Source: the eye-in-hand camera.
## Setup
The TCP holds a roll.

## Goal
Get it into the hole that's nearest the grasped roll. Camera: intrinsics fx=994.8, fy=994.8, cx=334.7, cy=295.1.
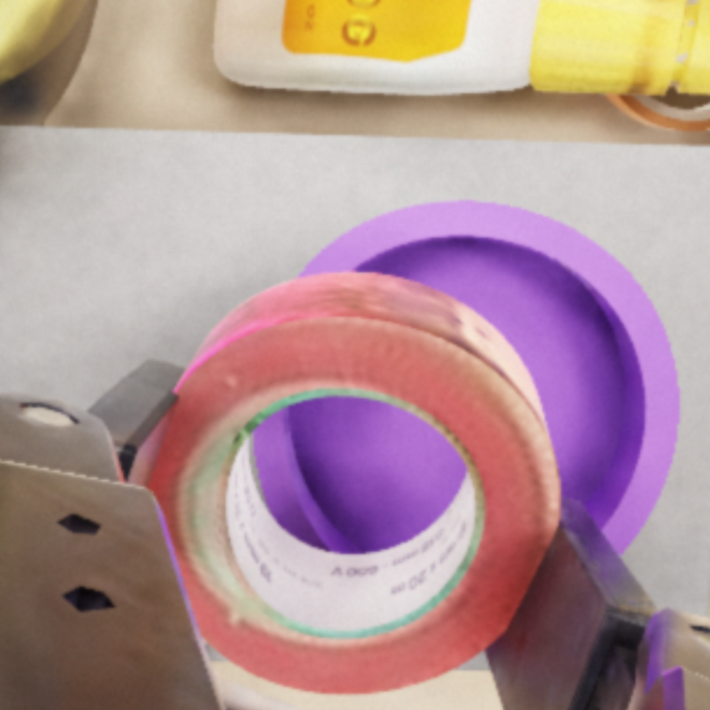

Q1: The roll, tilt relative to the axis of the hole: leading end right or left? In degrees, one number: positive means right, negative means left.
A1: 6.1
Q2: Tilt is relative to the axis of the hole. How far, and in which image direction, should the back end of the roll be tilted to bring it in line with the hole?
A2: 6.1° to the right
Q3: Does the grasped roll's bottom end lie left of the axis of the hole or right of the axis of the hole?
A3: Left
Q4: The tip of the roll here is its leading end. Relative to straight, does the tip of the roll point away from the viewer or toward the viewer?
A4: toward
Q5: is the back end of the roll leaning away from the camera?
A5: yes
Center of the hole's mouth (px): (459, 424)
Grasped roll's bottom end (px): (354, 453)
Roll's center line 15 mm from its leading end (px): (346, 511)
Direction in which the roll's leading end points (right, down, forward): [0.08, -0.32, 0.94]
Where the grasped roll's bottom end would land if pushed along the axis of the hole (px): (354, 425)
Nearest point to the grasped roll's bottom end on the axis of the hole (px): (470, 451)
